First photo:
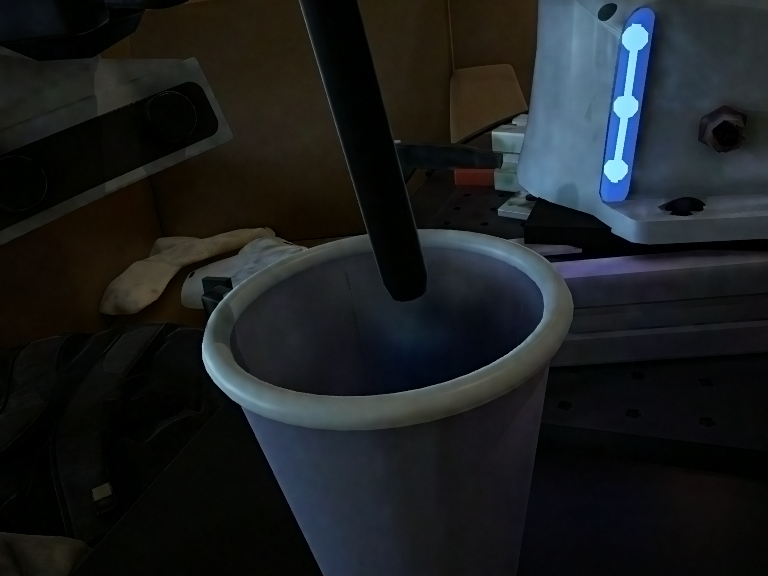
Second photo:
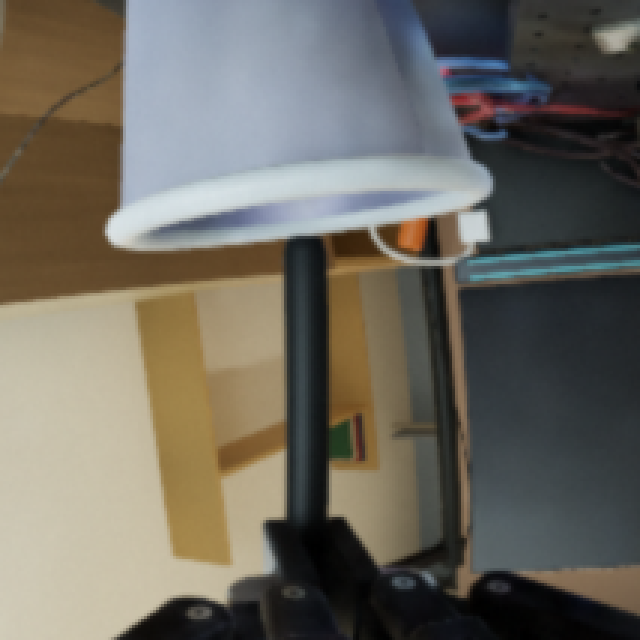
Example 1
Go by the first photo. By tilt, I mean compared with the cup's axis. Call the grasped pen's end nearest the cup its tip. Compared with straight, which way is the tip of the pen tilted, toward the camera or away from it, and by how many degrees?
Away from the camera, 2.4°
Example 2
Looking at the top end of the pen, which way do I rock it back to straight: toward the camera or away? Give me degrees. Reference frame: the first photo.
Away from the camera, 2.4°
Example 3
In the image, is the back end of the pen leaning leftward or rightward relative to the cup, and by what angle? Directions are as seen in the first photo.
Leftward, 7.0°
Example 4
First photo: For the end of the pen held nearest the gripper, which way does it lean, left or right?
left
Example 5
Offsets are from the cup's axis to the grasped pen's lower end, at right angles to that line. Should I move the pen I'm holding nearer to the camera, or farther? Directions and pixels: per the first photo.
I should move it farther.
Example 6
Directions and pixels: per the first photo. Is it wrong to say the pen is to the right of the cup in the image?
No
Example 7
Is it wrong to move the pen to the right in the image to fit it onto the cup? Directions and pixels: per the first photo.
Yes
